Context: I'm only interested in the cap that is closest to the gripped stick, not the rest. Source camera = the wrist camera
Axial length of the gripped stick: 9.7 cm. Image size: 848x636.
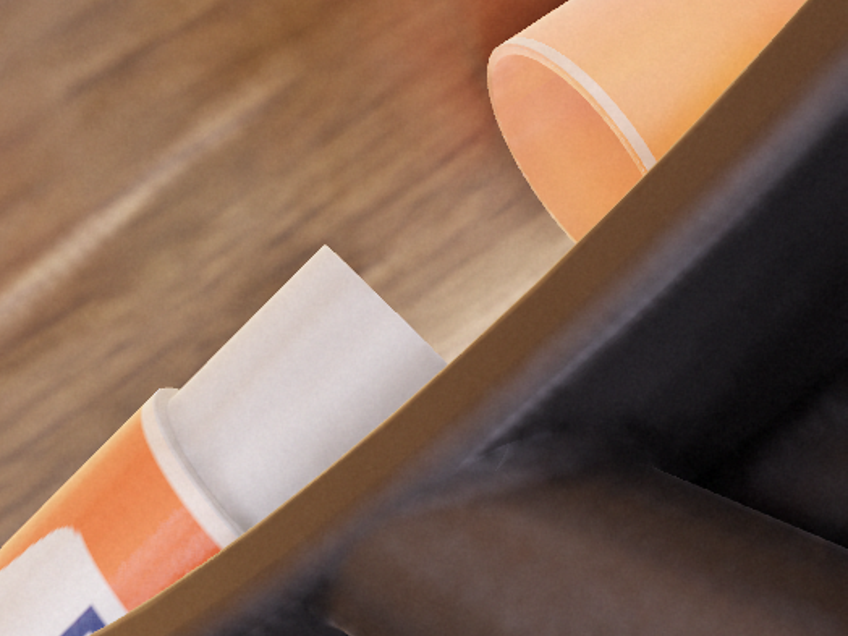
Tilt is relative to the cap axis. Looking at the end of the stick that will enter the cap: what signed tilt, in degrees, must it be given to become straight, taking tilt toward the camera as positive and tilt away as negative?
-4.6°
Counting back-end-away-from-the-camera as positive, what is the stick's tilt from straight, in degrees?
4.6 degrees
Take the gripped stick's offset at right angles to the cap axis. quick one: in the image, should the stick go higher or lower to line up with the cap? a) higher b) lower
a
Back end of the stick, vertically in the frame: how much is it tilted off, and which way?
10.9°, down
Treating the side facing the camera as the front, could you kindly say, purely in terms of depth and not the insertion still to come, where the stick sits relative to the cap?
In front of it
